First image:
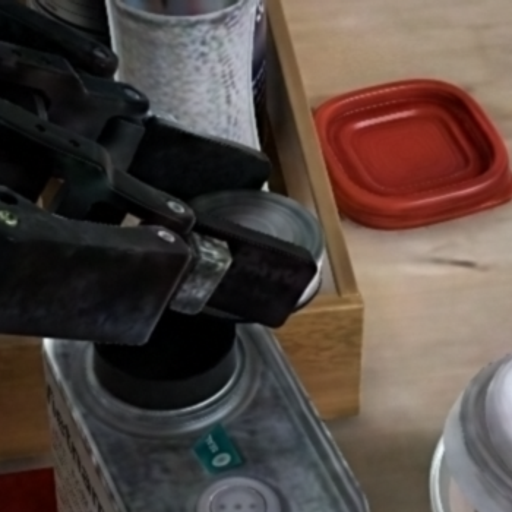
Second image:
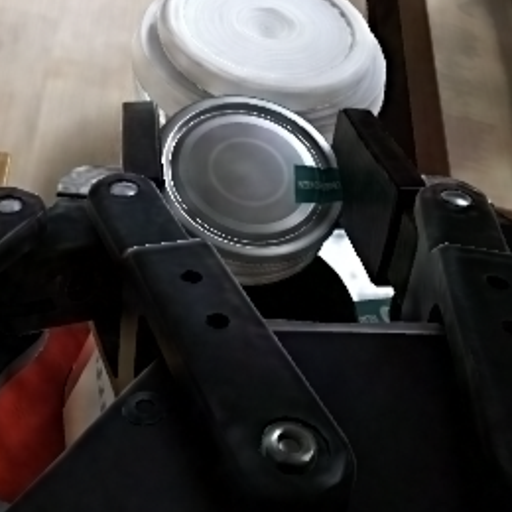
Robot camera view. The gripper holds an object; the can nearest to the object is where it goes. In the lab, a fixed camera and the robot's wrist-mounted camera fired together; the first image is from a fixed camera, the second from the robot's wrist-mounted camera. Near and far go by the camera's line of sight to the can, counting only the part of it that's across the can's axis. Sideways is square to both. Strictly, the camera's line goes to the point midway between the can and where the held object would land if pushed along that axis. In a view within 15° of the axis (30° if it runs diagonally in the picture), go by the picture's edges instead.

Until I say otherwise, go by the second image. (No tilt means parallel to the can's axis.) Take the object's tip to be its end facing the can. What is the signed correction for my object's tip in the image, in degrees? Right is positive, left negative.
-7°
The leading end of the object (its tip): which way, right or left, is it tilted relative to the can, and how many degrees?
Right, 7°
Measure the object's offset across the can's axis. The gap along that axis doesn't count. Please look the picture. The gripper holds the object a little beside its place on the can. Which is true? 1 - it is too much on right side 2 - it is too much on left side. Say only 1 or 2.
2
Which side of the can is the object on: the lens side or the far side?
the far side
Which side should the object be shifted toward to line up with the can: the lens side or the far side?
the lens side
